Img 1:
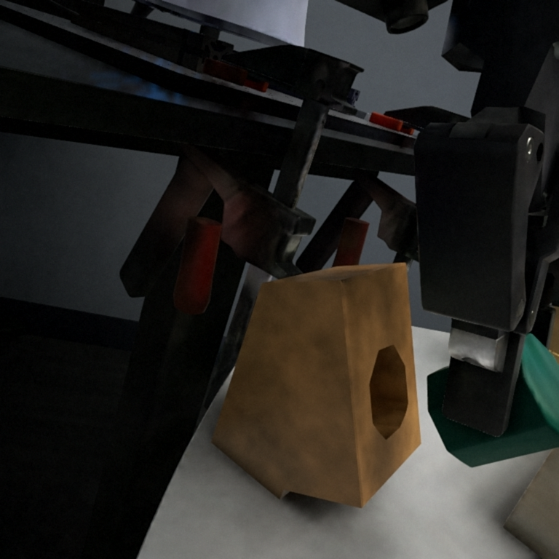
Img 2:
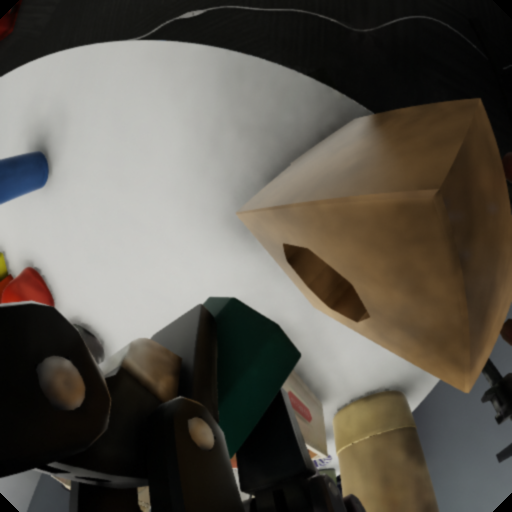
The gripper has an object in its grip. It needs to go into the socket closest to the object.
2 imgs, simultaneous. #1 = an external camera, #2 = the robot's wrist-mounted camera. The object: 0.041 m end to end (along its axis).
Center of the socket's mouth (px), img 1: (390, 390)
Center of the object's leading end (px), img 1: (455, 415)
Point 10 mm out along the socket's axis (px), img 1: (412, 392)
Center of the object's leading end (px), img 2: (255, 332)
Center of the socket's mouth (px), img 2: (324, 286)
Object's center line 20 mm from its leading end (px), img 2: (221, 376)
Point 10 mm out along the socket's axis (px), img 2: (305, 307)
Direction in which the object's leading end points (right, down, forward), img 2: [0.56, -0.62, 0.55]
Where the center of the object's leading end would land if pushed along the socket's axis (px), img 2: (310, 277)
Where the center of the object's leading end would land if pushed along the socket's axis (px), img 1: (389, 408)

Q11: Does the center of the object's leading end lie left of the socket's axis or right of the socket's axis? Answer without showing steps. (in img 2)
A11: Left

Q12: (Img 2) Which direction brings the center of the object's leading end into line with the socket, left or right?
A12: Right

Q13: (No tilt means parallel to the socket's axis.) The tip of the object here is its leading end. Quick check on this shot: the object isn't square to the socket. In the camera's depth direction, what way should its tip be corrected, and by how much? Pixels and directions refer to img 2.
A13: Toward the camera, 22.8°

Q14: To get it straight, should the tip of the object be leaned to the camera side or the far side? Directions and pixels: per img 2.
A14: Lean it 22.8° to the camera side.

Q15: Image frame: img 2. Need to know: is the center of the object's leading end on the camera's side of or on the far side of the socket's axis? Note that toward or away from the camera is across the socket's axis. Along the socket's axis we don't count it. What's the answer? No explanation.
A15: Far side

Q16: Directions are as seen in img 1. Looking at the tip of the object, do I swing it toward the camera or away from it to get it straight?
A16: Toward

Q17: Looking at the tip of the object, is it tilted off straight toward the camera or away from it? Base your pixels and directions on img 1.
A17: Away

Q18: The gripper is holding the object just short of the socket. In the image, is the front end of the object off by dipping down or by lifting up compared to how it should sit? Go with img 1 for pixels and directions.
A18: down
